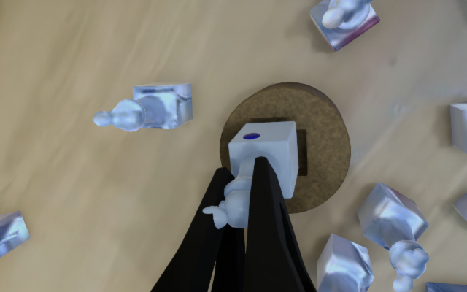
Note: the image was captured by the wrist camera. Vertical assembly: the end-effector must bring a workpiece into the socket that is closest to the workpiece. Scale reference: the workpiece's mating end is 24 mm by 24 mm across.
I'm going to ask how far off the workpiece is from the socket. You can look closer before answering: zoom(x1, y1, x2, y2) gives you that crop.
zoom(180, 70, 360, 250)
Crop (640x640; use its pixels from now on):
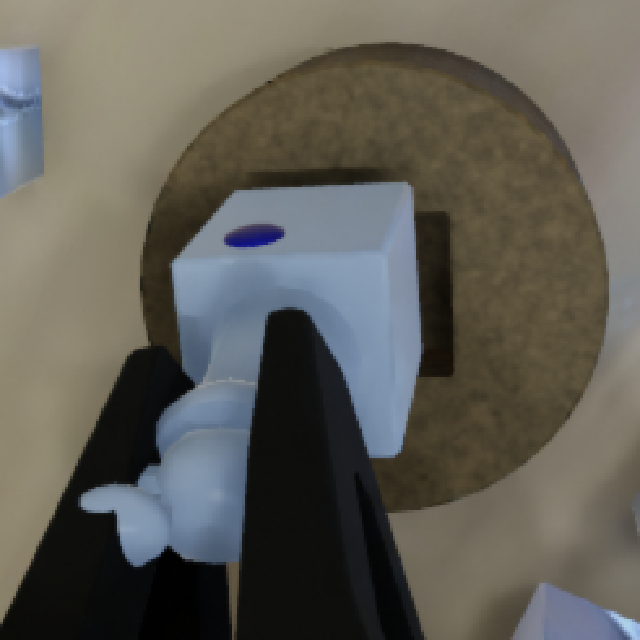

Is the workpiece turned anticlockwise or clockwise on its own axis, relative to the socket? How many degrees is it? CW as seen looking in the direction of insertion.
1° anticlockwise

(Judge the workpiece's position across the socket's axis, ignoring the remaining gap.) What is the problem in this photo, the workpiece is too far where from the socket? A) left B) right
A

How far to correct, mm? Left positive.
-4.0 mm

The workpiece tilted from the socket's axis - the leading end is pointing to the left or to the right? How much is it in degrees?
1° right

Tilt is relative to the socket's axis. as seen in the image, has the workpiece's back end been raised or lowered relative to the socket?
it's been lowered.

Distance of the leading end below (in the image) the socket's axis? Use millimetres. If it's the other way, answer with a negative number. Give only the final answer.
-7.2

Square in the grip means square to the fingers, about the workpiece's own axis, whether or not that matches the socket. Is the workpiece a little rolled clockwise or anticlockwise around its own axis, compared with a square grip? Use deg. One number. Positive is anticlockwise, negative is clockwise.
-8

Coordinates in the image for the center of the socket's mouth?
[365, 296]

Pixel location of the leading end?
[327, 272]

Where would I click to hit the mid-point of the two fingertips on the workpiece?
[236, 352]

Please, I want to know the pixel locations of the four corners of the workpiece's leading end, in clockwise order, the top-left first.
[230, 189], [411, 180], [423, 354], [248, 357]

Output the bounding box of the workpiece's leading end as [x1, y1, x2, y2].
[230, 180, 423, 357]

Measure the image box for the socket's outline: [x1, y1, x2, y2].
[277, 210, 454, 377]

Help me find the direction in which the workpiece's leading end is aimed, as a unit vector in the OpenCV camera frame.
[0.24, -0.29, 0.93]

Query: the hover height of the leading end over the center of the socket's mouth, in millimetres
15.8

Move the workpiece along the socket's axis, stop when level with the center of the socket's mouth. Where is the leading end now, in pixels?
[339, 247]
